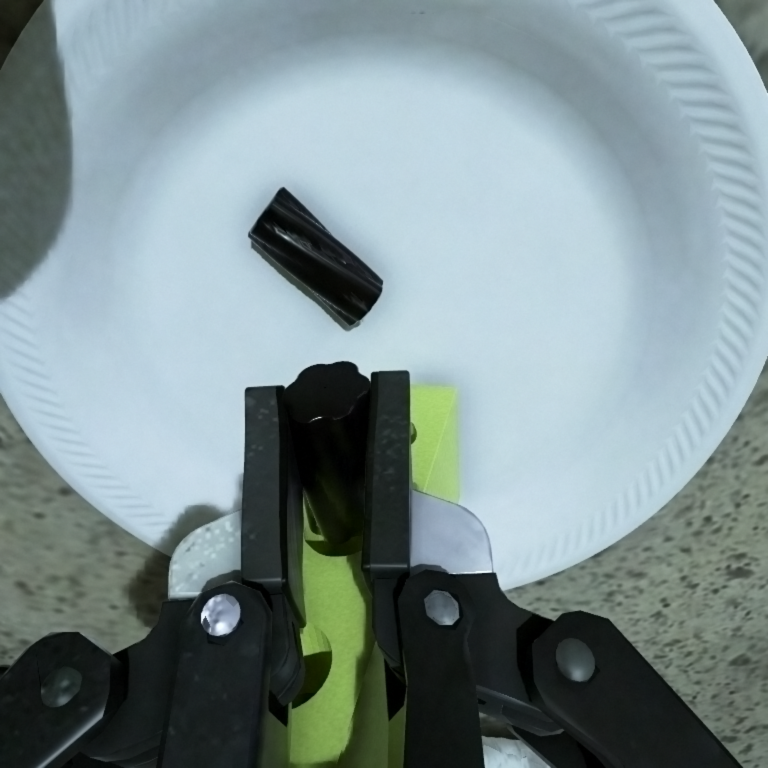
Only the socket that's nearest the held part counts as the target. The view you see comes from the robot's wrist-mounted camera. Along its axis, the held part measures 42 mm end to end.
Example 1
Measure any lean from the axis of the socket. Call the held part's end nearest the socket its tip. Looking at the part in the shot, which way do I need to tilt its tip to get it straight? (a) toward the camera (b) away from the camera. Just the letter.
a

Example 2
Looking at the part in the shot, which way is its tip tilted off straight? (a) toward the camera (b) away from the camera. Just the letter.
b

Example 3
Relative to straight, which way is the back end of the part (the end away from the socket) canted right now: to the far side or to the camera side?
Camera side
